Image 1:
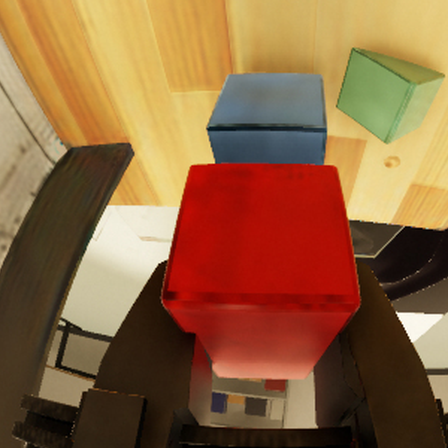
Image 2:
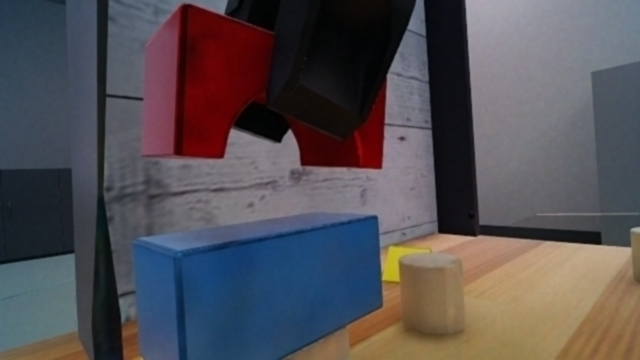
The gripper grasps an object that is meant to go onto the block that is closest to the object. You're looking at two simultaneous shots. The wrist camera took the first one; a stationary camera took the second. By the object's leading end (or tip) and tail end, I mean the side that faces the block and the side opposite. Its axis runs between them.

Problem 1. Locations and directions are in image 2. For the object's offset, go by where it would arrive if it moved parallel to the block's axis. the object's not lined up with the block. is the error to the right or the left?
to the right
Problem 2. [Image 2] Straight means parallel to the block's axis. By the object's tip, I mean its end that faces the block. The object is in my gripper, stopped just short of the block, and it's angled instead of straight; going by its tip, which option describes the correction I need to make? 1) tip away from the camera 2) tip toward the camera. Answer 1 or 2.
2
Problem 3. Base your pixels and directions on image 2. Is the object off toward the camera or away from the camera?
away from the camera
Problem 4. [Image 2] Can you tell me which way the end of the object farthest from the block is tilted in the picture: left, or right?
Right
